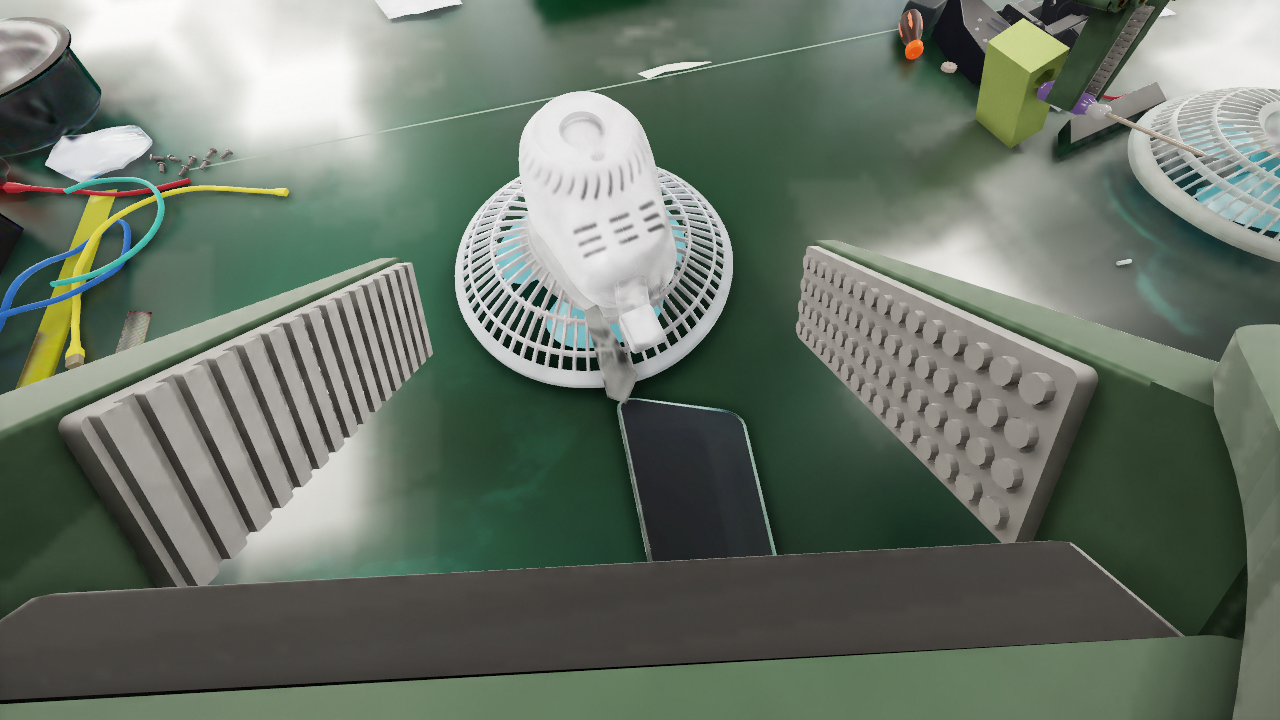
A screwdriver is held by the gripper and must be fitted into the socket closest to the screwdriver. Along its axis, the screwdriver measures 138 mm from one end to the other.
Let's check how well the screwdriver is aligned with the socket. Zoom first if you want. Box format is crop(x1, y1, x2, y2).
crop(1010, 30, 1110, 130)
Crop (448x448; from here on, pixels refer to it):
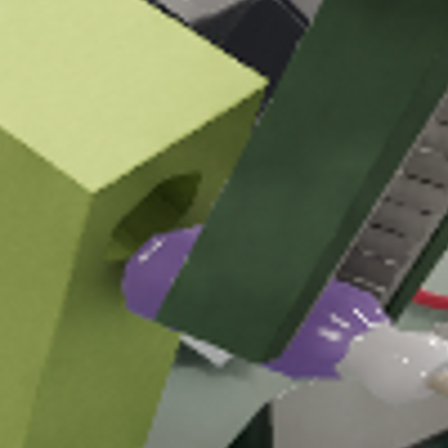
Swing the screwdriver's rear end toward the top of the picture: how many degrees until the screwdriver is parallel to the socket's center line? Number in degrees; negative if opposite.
-9
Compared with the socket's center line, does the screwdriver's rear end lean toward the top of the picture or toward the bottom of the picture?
Up
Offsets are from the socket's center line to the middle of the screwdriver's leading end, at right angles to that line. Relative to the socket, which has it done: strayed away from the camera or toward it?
away
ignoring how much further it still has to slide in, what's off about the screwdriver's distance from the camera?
it's too far
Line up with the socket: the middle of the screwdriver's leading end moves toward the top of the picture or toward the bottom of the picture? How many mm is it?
5.4 mm up
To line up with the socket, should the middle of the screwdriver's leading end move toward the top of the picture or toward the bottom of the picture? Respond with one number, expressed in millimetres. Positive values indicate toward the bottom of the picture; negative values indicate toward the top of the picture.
-5.4
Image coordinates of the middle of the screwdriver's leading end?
x=147, y=260
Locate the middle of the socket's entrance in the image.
x=152, y=217
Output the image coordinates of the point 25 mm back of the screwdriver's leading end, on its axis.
x=256, y=305
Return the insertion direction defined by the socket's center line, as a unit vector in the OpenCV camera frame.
[-0.31, -0.82, 0.48]
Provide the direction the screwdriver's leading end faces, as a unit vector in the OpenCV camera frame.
[-0.30, -0.72, 0.63]
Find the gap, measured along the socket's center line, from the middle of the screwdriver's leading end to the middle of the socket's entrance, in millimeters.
2.9
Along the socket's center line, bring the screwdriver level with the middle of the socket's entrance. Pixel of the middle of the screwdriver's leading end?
x=136, y=253
